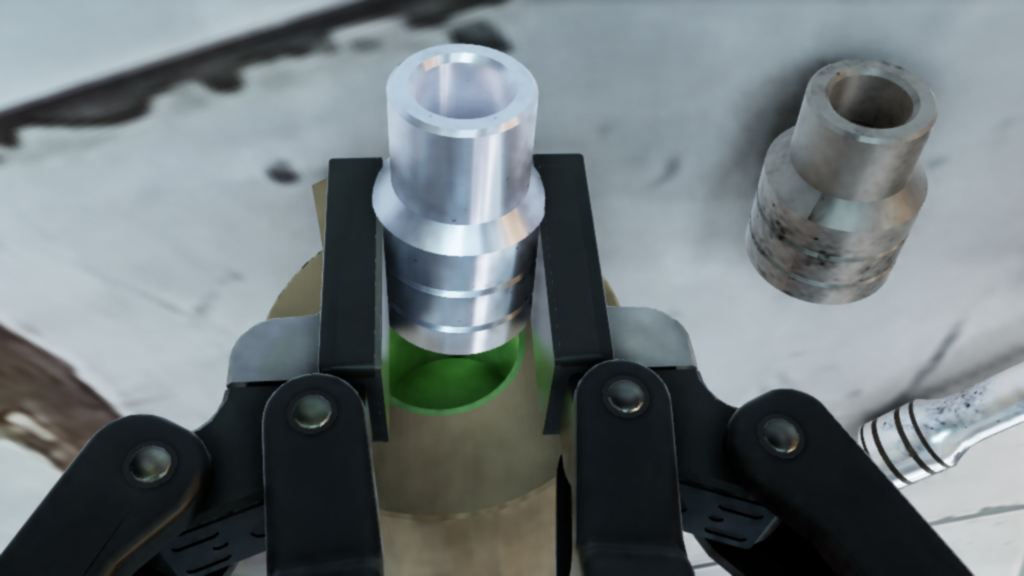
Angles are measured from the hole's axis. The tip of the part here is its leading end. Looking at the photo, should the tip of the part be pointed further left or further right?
It should be pointed further right.
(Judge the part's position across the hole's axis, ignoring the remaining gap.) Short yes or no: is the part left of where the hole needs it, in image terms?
No
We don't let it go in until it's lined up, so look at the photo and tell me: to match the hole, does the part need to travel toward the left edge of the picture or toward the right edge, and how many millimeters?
Toward the left edge, 3.6 mm
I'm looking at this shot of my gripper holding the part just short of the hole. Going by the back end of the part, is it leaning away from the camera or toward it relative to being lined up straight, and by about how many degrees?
Away from the camera, 3°
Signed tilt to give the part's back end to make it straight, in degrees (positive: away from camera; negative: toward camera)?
-3°
